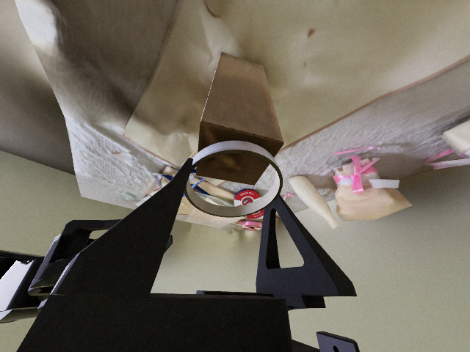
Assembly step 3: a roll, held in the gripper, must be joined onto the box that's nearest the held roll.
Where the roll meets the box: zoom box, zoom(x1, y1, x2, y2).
zoom(150, 90, 330, 270)
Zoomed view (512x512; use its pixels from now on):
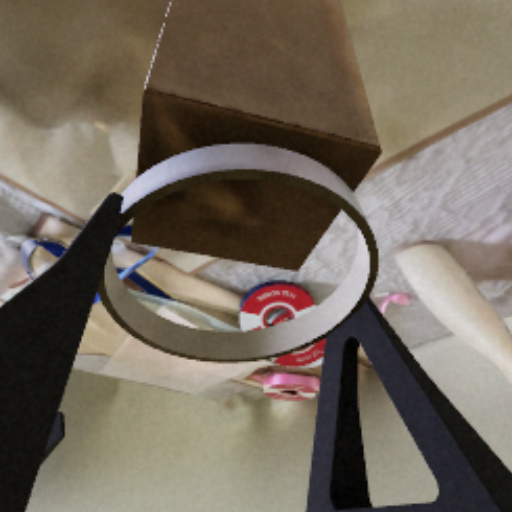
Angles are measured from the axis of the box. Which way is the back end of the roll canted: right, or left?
It's canted right.
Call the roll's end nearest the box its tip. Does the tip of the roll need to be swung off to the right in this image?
Yes.
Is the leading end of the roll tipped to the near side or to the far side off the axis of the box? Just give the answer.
Far side
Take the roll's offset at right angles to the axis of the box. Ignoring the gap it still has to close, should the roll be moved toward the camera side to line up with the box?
Yes
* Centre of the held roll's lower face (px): (237, 260)
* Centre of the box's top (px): (238, 203)
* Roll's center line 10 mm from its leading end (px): (238, 284)
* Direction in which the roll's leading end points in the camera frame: [-0.06, -0.68, 0.73]
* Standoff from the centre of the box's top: 13.2 mm
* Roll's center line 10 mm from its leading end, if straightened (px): (235, 288)
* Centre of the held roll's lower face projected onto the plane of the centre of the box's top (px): (238, 227)
